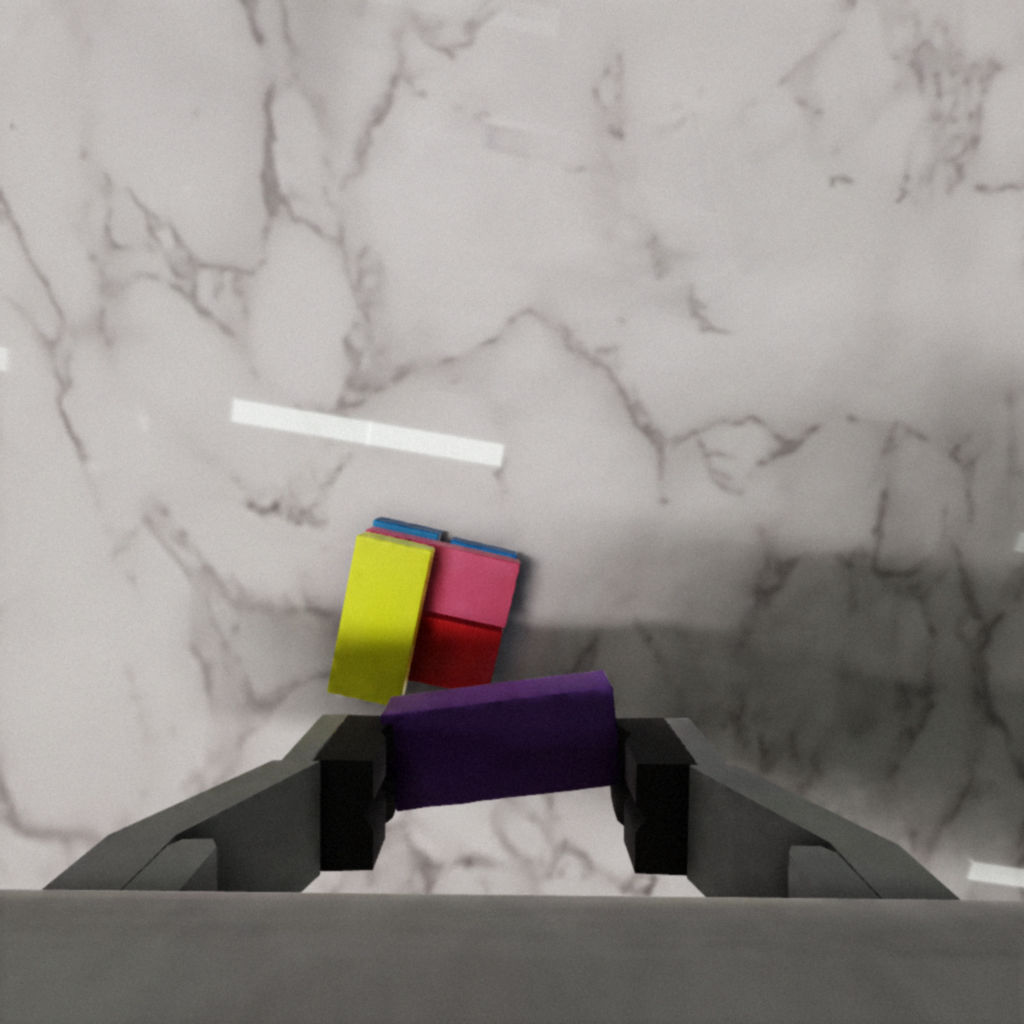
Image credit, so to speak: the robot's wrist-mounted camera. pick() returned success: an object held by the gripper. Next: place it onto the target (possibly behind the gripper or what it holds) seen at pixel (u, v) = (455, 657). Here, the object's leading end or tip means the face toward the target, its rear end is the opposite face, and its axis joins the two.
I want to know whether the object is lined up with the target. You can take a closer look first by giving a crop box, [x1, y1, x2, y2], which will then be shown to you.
[320, 550, 670, 900]
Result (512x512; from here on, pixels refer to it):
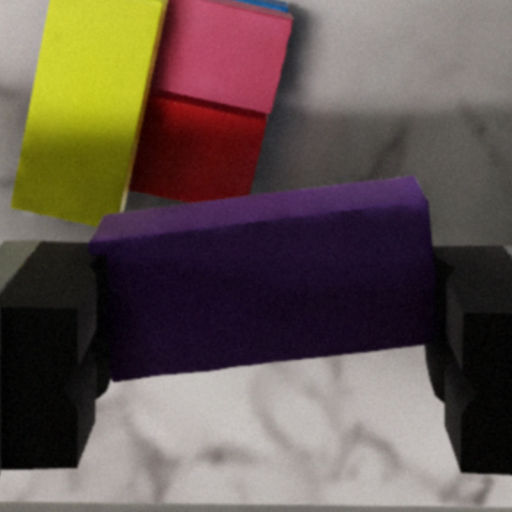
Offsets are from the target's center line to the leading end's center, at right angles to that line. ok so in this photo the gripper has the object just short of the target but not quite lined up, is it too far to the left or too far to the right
too far to the right
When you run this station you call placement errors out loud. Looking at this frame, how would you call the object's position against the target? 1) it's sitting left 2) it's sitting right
2
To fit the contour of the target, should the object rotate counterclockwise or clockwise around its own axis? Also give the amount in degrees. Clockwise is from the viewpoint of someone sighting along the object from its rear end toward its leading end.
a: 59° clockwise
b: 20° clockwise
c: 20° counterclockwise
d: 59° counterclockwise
b
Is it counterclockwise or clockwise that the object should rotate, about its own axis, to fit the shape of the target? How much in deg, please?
clockwise, 20°
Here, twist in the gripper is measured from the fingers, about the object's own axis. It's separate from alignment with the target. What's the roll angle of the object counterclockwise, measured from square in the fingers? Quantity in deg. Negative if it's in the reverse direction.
+8
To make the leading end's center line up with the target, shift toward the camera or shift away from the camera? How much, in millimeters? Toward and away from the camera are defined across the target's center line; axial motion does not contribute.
away, 2 mm
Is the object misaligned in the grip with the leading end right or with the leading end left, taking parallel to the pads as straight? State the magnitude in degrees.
0°
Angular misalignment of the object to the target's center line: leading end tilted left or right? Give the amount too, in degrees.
right, 1°
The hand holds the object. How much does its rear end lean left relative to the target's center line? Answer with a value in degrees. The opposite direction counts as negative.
+1
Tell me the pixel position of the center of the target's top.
(197, 156)
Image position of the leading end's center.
(268, 260)
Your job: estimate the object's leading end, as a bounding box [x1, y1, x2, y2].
[101, 173, 431, 344]
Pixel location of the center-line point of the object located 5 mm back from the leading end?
(267, 283)
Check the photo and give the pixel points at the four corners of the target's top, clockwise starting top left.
(147, 94), (268, 120), (245, 217), (126, 192)
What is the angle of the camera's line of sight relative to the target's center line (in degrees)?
26°
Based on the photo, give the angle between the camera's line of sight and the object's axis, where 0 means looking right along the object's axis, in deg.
33°
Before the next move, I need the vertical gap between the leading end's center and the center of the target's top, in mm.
33 mm
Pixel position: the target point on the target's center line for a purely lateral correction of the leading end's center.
(168, 262)
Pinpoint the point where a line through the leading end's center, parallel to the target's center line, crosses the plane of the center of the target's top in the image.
(269, 155)
